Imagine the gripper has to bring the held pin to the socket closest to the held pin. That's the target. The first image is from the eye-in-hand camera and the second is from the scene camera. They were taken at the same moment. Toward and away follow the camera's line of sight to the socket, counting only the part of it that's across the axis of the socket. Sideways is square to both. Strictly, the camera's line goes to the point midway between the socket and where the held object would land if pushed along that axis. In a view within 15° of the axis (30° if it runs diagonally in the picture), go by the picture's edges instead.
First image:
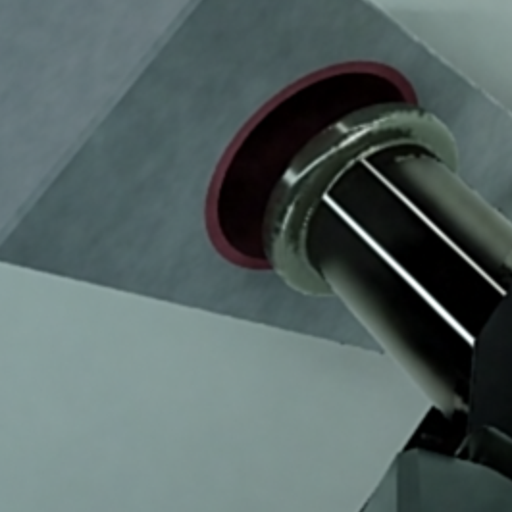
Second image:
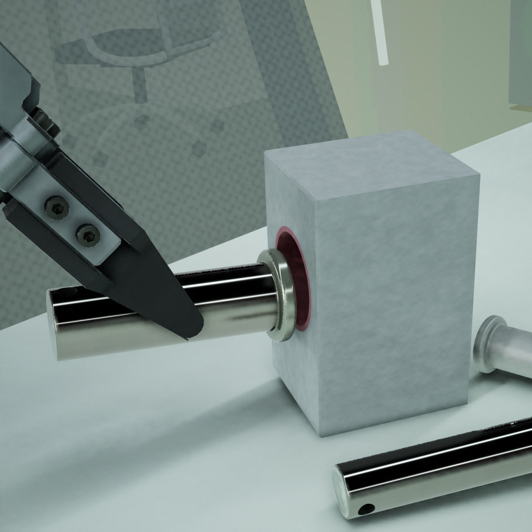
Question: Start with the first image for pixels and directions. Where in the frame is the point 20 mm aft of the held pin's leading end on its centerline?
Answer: [454, 290]
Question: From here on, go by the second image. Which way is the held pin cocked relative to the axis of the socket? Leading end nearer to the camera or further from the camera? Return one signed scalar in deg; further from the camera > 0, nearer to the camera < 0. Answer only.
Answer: 1
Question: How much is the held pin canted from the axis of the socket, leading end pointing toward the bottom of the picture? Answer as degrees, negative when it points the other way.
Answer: 3
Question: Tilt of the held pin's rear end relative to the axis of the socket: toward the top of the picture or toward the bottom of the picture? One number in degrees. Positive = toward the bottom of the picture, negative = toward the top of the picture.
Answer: -3
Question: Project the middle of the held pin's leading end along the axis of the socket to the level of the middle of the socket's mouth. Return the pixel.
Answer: [293, 292]
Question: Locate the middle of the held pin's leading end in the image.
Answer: [282, 294]
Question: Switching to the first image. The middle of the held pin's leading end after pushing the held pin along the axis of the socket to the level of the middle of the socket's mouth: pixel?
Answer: [340, 176]
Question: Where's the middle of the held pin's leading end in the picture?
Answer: [356, 191]
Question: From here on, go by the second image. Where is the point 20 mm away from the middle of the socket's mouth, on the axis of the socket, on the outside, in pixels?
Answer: [224, 291]
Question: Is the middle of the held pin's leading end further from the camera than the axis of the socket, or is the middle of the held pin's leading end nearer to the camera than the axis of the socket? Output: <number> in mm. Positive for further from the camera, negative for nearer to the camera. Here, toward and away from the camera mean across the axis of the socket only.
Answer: 1.8
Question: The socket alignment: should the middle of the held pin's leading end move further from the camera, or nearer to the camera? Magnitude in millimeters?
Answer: nearer, 1.8 mm
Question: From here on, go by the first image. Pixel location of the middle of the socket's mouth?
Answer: [320, 168]
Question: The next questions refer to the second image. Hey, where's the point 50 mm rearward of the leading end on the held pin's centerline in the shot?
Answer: [106, 318]
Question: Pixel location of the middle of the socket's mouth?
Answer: [292, 278]
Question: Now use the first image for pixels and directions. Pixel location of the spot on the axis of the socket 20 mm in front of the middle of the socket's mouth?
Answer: [421, 268]
